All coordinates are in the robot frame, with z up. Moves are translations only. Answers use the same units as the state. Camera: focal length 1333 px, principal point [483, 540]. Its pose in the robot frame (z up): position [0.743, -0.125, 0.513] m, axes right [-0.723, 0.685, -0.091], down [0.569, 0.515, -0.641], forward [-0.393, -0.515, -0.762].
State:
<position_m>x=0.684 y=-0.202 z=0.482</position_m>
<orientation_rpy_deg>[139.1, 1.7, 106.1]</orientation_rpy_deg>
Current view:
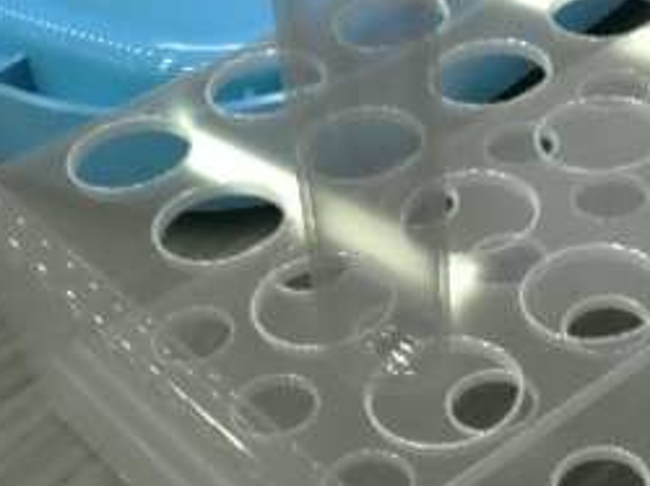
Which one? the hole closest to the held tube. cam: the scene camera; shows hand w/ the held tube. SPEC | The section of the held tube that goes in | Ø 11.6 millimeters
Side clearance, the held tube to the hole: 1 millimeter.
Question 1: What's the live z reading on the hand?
0.482
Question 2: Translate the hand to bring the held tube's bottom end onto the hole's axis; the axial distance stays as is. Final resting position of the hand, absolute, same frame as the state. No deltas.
x=0.681 y=-0.198 z=0.482
